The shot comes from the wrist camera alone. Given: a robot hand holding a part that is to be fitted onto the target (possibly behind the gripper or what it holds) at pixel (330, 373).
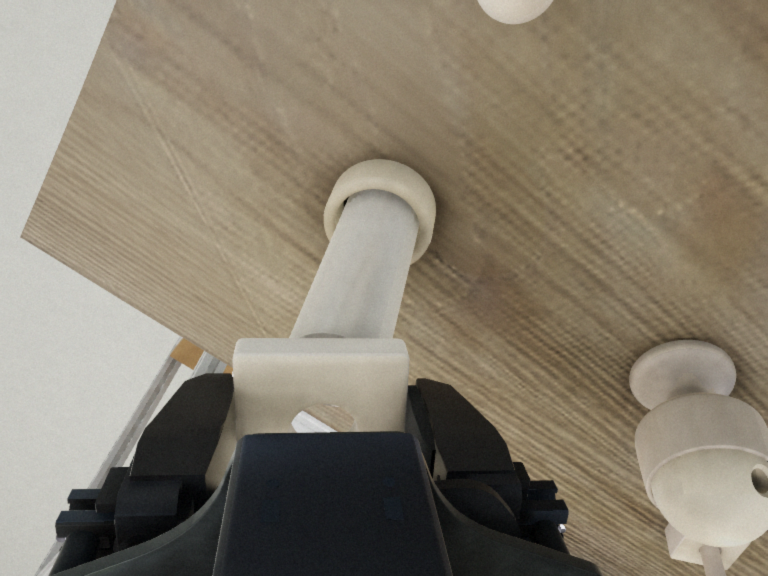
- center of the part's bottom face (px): (321, 412)
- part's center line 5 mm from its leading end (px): (321, 423)
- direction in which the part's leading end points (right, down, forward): [-0.10, -0.37, 0.92]
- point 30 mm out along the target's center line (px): (304, 459)
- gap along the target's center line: 12.7 mm
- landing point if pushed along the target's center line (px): (331, 378)
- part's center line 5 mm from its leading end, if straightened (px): (317, 426)
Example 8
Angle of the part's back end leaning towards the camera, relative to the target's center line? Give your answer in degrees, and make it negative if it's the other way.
19
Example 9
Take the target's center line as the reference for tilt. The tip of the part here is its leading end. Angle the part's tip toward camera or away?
toward
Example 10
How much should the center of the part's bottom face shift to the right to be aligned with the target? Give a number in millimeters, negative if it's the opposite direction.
-0.6
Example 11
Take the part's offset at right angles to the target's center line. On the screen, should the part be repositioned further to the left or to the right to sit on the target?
It should be repositioned further to the left.
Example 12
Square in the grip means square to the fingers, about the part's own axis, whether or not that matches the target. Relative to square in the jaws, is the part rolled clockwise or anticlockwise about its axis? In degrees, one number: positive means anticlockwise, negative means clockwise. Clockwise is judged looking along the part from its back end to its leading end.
1
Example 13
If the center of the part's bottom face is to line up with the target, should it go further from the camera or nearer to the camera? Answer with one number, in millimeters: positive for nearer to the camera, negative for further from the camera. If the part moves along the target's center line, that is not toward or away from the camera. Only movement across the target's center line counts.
2.1
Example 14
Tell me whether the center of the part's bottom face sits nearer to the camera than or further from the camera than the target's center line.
further
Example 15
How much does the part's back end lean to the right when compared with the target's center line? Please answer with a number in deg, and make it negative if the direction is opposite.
10
